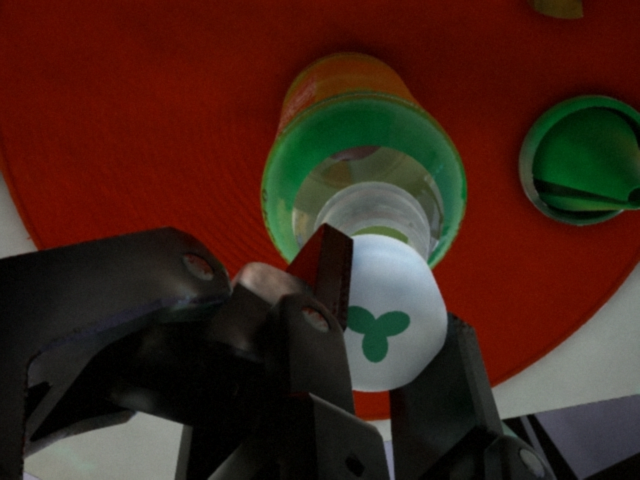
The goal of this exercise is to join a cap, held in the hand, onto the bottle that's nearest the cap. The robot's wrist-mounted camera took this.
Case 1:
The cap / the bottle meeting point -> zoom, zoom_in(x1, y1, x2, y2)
zoom_in(260, 160, 480, 380)
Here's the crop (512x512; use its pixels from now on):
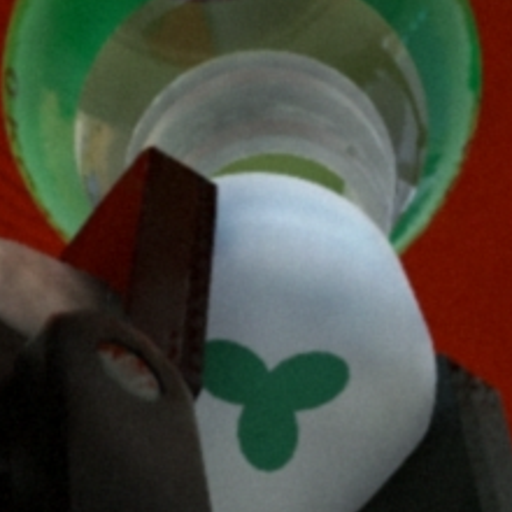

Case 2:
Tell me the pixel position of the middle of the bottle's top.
(272, 243)

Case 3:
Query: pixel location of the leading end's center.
(251, 318)

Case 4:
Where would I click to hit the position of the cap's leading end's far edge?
(277, 456)

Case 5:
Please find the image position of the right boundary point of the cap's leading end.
(407, 290)

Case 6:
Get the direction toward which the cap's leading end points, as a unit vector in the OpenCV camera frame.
[-0.01, -0.33, 0.95]

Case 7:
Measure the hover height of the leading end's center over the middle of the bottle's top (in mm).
22

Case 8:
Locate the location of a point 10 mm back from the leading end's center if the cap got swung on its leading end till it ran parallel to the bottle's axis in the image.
(259, 366)

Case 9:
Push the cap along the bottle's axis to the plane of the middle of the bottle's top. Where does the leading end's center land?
(238, 232)

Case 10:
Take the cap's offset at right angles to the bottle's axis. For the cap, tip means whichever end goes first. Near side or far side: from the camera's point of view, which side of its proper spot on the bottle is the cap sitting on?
Near side

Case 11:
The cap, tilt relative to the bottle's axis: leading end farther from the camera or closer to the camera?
Farther

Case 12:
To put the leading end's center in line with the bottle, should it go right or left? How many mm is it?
4 mm right

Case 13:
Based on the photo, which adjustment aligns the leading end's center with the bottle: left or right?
Right

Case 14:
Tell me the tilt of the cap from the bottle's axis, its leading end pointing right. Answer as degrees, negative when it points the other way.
-1

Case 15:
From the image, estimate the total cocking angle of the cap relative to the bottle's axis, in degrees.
2
